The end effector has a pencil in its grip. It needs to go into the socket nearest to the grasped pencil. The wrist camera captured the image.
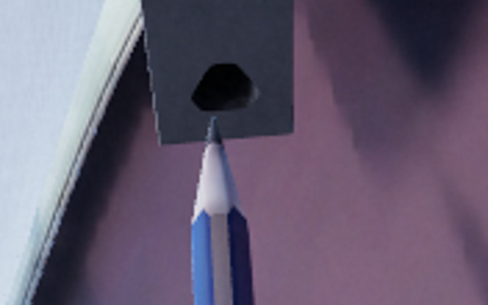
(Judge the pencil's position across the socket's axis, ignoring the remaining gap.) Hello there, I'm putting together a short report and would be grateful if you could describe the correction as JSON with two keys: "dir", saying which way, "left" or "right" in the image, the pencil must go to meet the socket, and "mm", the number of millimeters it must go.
{"dir": "right", "mm": 1.8}

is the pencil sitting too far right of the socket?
no

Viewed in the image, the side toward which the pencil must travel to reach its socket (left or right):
Right

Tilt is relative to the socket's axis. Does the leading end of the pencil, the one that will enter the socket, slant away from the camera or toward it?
away

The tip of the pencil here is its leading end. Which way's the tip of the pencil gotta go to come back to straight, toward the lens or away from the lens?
Toward

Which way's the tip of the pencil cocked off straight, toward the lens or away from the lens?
Away

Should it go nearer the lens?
No
